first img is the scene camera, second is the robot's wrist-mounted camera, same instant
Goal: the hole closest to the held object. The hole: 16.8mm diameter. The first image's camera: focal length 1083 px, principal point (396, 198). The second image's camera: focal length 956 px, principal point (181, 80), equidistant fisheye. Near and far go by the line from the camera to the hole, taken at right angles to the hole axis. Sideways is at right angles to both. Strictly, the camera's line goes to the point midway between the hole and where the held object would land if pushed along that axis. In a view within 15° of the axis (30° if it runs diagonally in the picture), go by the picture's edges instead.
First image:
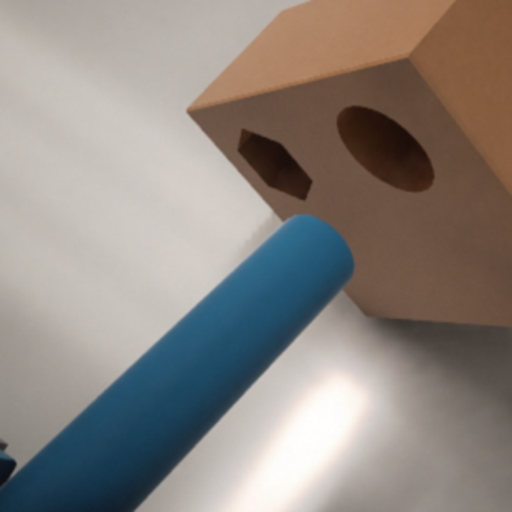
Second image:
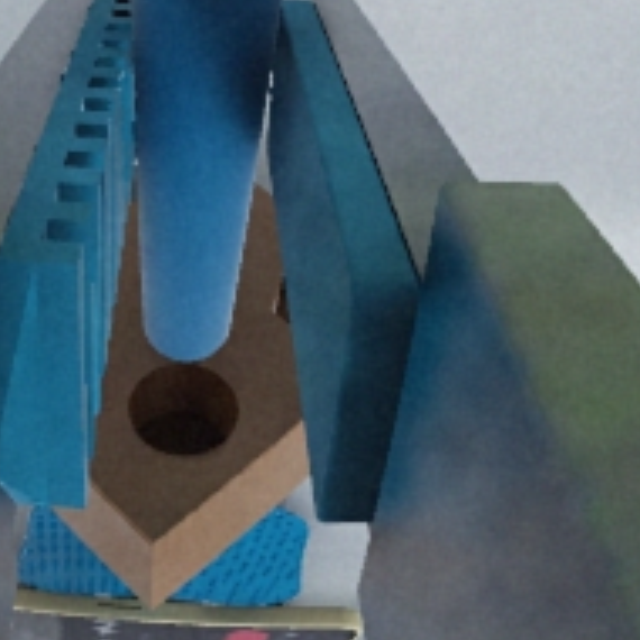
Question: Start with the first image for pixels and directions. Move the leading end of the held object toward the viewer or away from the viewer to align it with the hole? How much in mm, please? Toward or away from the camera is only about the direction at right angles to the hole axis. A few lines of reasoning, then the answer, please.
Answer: The first image: leading end at (319, 249), hole at (384, 150)
The second image: leading end at (186, 322), hole at (183, 408)
Let g be the gap along the axis, d the offset away from the first image's camera, and s the offset to the right in the first image
s ≈ 1.8 mm
In the first image it looks 16.6 mm out along the axis: 0.88 g + 0.48 d = 16.6
In the second image it looks 12.4 mm out along the axis: 0.53 g + 0.8 d + 0.28 s = 12.4
Solving: g = 16.8 mm, d = 3.7 mm
=> toward, 3.7 mm
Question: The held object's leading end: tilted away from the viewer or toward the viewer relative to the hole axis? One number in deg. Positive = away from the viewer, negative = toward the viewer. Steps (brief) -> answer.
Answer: If it were straight, the held object would be seen about 68° from end-on
It's seen about 53° from end-on
Its rear end leans 68 - 53 = 15° toward the viewer, so its leading end points away from the viewer
=> 15
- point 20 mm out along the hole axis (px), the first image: (302, 250)
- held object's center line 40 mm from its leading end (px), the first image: (121, 446)
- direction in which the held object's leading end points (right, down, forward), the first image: [0.52, -0.54, 0.66]
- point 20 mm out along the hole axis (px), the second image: (189, 332)
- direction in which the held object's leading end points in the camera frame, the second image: [-0.02, 0.59, 0.81]
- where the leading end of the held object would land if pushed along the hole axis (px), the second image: (182, 386)
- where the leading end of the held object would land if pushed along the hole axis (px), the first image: (386, 167)
